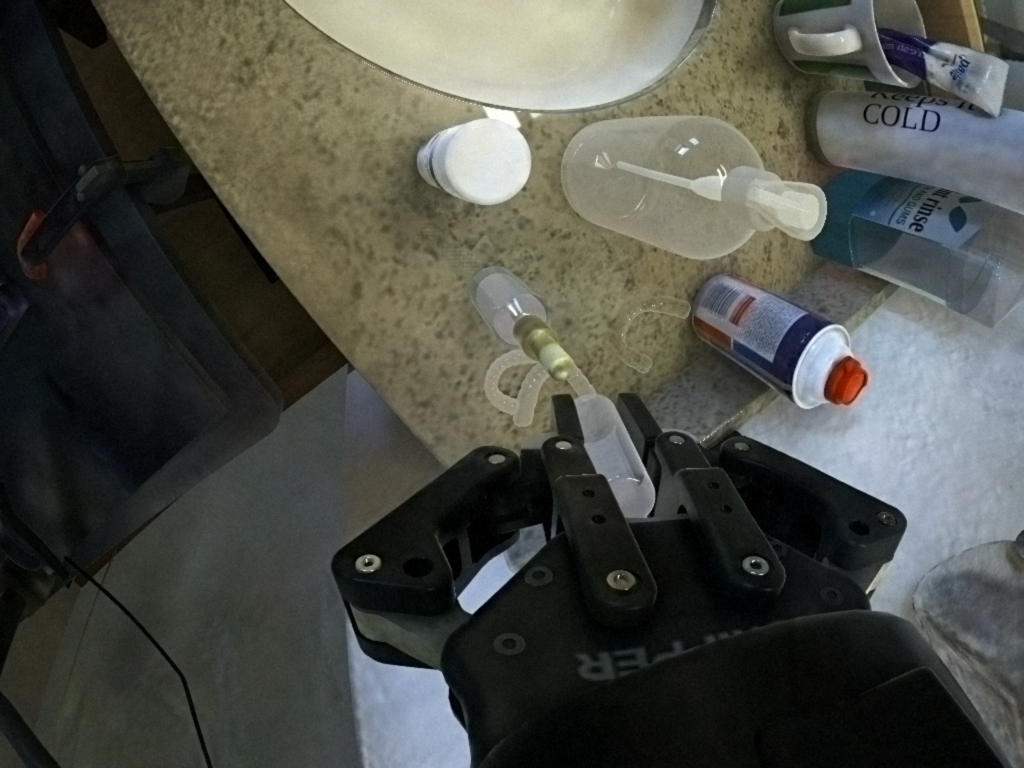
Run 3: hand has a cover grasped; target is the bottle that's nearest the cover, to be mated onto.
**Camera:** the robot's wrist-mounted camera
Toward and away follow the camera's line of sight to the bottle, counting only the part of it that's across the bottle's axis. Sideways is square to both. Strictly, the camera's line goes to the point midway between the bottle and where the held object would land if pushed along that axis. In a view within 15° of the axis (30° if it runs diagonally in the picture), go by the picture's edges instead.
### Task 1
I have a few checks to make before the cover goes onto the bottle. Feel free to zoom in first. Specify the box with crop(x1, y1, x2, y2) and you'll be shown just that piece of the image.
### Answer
crop(480, 280, 680, 480)
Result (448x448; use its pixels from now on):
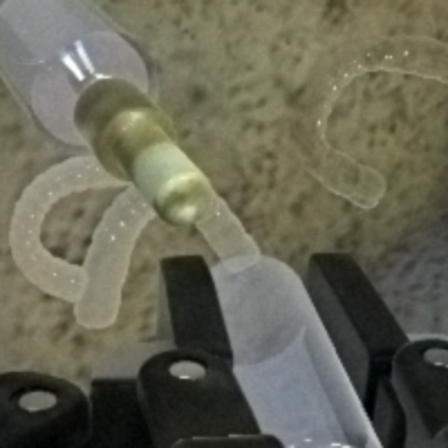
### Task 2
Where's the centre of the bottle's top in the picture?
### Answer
(186, 201)
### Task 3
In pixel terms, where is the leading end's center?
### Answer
(246, 311)
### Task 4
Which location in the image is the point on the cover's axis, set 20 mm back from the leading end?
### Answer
(269, 368)
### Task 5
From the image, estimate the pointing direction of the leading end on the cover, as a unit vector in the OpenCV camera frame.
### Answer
[-0.02, -0.37, 0.93]
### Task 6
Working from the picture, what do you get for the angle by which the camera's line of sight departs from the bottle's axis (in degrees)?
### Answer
34°
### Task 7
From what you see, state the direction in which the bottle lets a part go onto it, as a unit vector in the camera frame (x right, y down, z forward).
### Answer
[-0.28, -0.45, 0.85]
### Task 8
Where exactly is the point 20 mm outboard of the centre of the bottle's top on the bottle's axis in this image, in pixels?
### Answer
(227, 249)
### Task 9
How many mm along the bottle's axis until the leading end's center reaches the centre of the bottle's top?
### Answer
34 mm
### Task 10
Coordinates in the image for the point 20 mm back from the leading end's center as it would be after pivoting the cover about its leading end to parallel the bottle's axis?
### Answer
(299, 377)
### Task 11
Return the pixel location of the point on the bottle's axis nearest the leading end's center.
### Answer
(261, 288)
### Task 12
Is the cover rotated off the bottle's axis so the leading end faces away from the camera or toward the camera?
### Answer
Away
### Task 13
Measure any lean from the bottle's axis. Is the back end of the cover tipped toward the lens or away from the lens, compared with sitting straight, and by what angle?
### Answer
Toward the lens, 14°
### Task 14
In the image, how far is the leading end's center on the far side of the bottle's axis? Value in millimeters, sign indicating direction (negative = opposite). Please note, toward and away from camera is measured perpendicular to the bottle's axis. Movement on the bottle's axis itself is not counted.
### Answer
+2
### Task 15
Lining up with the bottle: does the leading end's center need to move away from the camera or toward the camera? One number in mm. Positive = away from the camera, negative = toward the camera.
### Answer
-2
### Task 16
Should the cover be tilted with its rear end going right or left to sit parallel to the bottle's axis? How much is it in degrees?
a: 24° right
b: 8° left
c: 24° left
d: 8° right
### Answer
d
